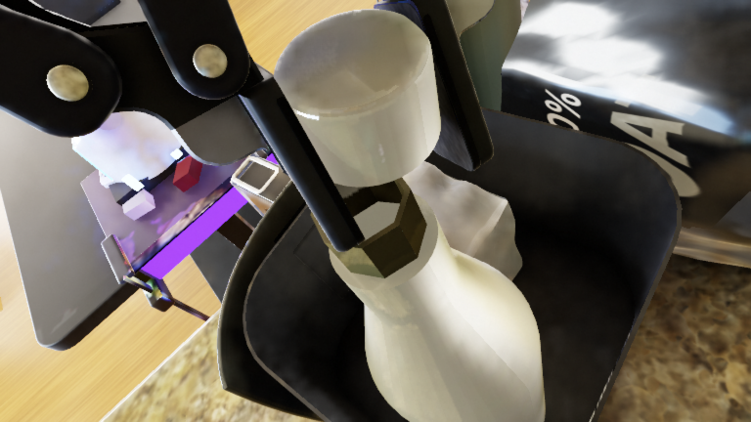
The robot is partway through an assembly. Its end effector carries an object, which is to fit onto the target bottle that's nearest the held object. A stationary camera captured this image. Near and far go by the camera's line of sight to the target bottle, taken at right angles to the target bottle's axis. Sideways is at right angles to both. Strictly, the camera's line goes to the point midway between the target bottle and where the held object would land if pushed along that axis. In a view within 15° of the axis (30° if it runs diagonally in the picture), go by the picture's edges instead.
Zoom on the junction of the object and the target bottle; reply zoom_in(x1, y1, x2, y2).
zoom_in(240, 40, 530, 330)
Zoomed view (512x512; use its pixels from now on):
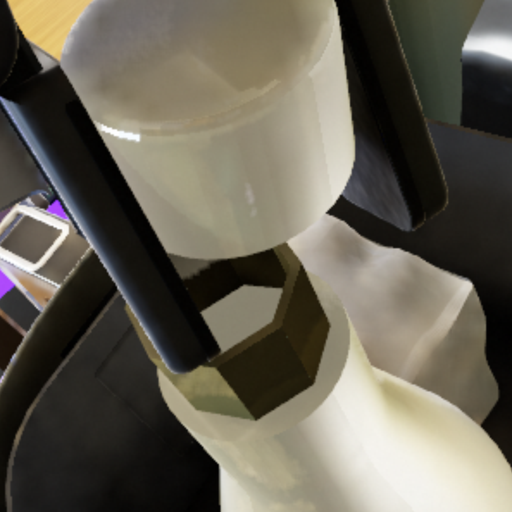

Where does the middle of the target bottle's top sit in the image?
(210,285)

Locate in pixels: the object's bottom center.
(230,158)

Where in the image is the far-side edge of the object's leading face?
(187,87)

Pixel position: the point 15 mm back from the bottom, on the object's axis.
(202,63)

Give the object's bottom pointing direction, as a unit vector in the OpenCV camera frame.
[0.19, 0.53, 0.82]

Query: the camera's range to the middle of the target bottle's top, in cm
10.4 cm

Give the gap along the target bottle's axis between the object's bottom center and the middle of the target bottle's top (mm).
13.3 mm

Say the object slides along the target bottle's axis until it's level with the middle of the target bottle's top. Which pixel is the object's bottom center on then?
(262,222)

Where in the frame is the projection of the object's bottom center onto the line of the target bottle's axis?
(171,226)

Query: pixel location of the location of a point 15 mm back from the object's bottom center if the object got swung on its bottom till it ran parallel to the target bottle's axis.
(185,67)

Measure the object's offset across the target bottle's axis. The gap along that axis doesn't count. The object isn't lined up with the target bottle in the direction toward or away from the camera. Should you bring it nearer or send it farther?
Nearer

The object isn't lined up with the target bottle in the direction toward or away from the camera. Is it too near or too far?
Too far

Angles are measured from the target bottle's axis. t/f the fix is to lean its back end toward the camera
false

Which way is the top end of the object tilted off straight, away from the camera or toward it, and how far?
Toward the camera, 3 degrees
